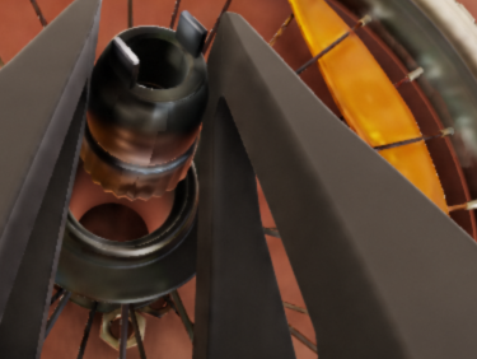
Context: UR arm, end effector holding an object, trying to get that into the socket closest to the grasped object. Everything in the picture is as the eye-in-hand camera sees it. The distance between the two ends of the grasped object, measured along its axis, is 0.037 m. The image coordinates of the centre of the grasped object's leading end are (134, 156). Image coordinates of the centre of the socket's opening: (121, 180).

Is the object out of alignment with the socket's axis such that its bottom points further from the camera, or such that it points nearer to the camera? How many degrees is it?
nearer, 8°

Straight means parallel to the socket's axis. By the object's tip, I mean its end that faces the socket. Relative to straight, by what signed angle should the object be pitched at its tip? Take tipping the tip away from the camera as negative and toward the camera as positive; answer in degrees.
-8°

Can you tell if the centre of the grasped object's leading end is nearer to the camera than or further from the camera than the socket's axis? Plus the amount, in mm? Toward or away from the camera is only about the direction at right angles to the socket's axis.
0.0 mm

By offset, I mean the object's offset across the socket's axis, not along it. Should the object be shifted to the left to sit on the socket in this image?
Yes

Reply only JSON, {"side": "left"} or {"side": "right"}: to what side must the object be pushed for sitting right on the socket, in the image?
{"side": "left"}

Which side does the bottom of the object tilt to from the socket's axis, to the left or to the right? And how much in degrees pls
left, 1°

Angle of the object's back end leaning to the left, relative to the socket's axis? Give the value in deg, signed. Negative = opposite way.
-1
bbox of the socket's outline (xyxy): [52, 119, 190, 247]
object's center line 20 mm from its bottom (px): (146, 100)
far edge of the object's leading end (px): (141, 114)
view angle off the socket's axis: 20°
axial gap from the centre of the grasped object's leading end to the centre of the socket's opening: 16.7 mm
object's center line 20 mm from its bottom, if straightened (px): (143, 112)
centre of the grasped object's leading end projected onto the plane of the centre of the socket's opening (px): (128, 181)
